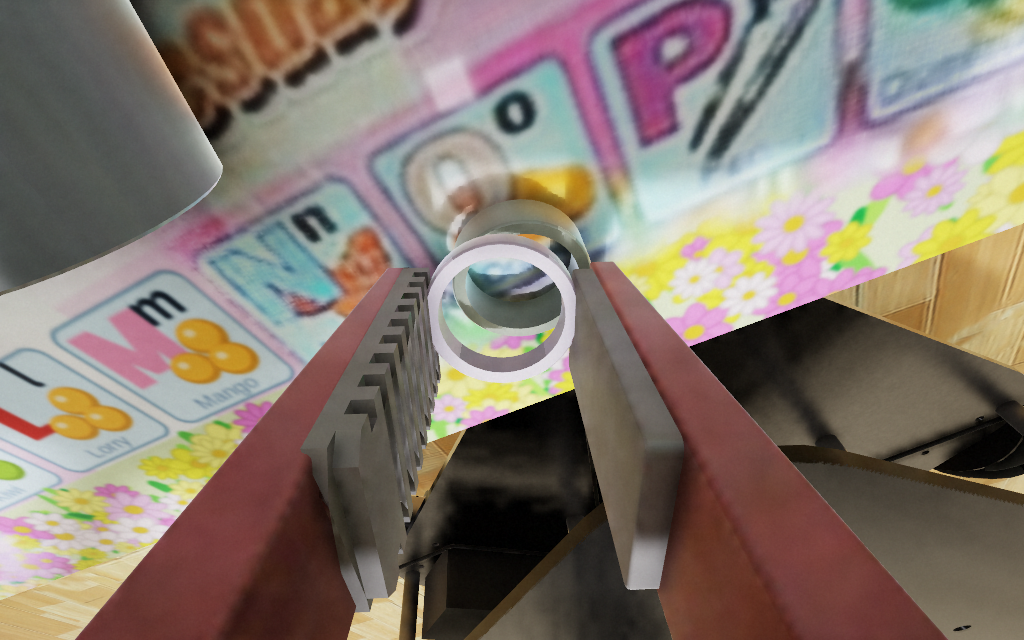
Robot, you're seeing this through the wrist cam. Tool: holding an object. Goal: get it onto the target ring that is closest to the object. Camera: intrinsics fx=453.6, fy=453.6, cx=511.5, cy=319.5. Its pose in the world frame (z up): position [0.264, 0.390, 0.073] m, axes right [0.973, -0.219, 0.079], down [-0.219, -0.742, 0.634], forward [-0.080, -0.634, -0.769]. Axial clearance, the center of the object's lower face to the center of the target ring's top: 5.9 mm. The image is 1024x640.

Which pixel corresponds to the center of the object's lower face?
(501, 305)
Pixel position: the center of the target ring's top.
(522, 285)
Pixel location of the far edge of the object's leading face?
(510, 368)
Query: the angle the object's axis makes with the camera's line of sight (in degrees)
24
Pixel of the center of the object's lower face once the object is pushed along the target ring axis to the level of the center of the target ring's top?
(499, 284)
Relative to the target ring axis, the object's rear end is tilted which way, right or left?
left
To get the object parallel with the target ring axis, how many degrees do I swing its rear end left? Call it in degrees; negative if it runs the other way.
-2
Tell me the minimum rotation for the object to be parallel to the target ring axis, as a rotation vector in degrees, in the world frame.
[14, 0, 0]
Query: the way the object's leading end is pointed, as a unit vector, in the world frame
[0.00, -0.24, -0.97]
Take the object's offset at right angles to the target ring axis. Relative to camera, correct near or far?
Far
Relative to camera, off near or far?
Near
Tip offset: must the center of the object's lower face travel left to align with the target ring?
no
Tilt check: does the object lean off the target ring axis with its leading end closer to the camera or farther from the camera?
farther
